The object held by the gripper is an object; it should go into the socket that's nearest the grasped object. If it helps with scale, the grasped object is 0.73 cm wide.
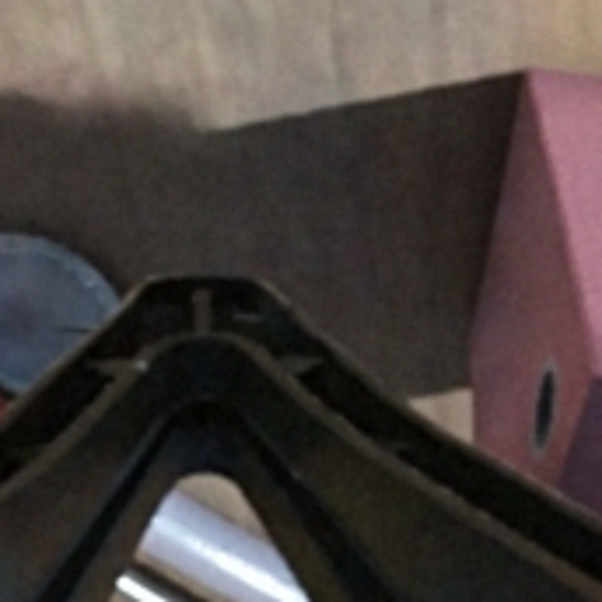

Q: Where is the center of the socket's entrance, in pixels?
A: [544, 409]

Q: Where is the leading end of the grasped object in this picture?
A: [272, 347]

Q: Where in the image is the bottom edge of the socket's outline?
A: [538, 451]

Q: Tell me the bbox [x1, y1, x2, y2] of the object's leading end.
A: [269, 312, 276, 382]

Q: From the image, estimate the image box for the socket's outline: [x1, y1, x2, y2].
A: [534, 368, 554, 450]

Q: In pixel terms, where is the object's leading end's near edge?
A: [270, 346]

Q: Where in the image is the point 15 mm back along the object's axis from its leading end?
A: [128, 334]

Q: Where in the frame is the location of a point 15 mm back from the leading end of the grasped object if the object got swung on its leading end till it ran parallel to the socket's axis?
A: [129, 322]

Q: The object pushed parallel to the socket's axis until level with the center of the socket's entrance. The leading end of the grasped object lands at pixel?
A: [547, 381]

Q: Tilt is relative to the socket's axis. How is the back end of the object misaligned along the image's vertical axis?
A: Tilted down

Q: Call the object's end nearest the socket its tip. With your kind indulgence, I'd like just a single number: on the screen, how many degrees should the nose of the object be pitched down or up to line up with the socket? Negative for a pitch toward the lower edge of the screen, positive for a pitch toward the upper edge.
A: -5°

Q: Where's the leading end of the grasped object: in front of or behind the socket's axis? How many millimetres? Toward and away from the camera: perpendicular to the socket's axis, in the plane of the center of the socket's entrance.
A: 0.5 mm behind

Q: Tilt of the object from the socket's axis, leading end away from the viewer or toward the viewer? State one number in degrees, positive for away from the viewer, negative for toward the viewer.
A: 0
